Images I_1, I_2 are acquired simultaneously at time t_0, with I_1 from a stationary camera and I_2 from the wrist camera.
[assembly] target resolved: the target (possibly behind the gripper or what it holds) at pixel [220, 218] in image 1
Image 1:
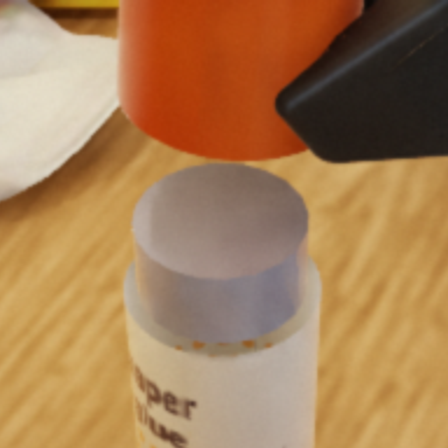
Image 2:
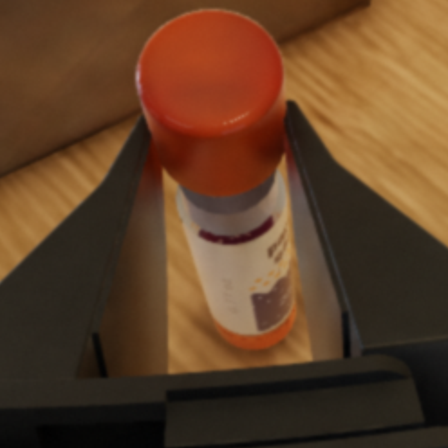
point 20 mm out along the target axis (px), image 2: [219, 122]
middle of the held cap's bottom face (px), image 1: [233, 94]

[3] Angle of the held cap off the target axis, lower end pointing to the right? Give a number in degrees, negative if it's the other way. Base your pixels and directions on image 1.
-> -5

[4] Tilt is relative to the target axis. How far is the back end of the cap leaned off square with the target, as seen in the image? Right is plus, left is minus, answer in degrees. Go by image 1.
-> 5°
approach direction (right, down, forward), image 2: [0.09, 0.61, 0.79]

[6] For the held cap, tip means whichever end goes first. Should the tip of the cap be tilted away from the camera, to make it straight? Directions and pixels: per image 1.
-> Yes

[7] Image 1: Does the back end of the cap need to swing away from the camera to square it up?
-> No
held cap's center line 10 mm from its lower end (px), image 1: [239, 18]
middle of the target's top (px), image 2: [226, 170]
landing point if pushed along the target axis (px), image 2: [227, 178]
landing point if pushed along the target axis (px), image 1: [235, 213]
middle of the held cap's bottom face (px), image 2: [220, 135]
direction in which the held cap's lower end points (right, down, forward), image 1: [-0.09, 0.74, 0.67]
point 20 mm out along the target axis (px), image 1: [216, 85]

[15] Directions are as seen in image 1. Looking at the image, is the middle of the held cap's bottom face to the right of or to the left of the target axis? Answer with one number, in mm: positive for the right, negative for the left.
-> 2
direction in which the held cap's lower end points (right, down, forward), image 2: [0.06, 0.53, 0.84]

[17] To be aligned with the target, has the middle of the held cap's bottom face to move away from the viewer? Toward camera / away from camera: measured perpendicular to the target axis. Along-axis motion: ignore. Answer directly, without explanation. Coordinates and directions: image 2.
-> yes

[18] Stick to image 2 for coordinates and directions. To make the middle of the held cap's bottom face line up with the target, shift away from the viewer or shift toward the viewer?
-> away
